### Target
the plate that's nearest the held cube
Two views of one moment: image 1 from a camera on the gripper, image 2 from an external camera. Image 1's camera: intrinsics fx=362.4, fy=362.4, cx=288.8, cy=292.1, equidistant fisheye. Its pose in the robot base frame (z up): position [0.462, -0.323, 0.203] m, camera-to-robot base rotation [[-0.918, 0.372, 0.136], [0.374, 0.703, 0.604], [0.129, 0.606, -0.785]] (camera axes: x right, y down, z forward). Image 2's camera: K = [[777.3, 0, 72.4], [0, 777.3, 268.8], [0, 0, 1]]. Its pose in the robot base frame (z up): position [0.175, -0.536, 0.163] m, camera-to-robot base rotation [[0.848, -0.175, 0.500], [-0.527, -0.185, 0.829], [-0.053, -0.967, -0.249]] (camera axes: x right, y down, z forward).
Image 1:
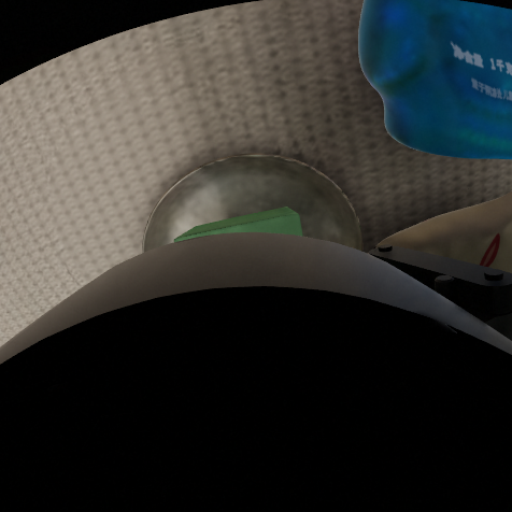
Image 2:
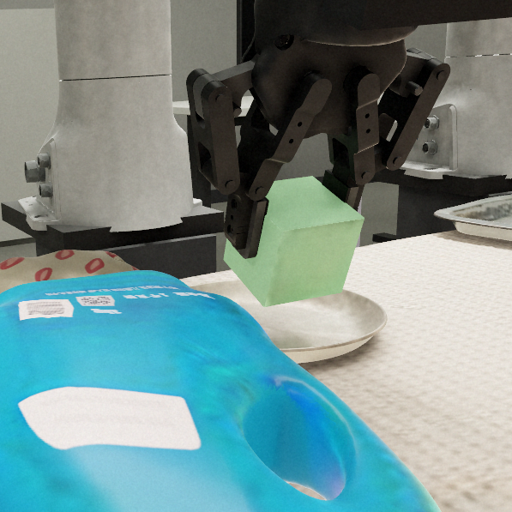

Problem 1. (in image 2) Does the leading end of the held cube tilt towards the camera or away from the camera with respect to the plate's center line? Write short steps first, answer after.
If it were straight, the held cube would be seen about 75° from end-on
It's seen about 57° from end-on
Its back end leans 75 - 57 = 18° towards the camera, so its leading end points away from the camera
Answer: away
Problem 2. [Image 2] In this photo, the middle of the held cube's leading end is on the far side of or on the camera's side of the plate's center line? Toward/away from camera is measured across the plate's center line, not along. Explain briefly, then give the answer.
Image 2: leading end at (280, 276), plate at (263, 309)
Image 1: leading end at (250, 261), plate at (253, 264)
Let g be the gap along the axis, d the offset away from image 2's camera, and s the offset to the right in image 2
s ≈ 9.7 mm
In image 2 it looks 19.2 mm out along the axis: 0.95 g + 0.3 d = 19.2
In image 1 it looks -2.0 mm out along the axis: 0.55 g + 0.76 d - 0.35 s = -2.0
Solving: g = 25.4 mm, d = -16.6 mm
Answer: camera's side
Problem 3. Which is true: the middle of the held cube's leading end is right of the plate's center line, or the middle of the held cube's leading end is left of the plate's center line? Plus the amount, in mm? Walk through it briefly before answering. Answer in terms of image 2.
Leading end at (280, 276), plate at (263, 309)
Gap along the axis ≈ 25.3 mm
Pushed straight in, it lands at (280, 317)
Its miss has a component of 16.8 px right
Scale that way ≈ 1.73 px/mm
Offset = 16.8 / 1.73 = 9.7 mm
Answer: 9.7 mm right
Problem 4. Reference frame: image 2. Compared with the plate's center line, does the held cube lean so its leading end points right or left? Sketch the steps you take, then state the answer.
Leading end at (280, 276)
30 mm back along its center line: (290, 231)
If it were straight, that would be at (281, 225)
The difference has a component of 8.6 px right
At about 1.85 px/mm, that's 8.6 / 1.85 = 4.6 mm
Its back end leans asin(4.6 / 30) = 9° that way, so its leading end points left
Answer: left
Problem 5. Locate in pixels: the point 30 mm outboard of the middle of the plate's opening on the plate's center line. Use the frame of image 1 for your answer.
(256, 294)
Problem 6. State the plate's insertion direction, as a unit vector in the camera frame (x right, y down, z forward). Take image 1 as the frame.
[-0.13, -0.61, 0.79]
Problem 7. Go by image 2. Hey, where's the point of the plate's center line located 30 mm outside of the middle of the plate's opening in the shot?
(264, 261)
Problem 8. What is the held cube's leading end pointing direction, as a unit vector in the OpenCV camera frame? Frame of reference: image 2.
[-0.03, 0.83, 0.56]
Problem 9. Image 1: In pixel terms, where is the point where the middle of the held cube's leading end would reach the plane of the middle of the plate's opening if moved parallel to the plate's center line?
(248, 238)
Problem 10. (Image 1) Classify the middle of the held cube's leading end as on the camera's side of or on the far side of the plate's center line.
camera's side
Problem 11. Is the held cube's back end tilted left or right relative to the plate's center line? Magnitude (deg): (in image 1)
1° left
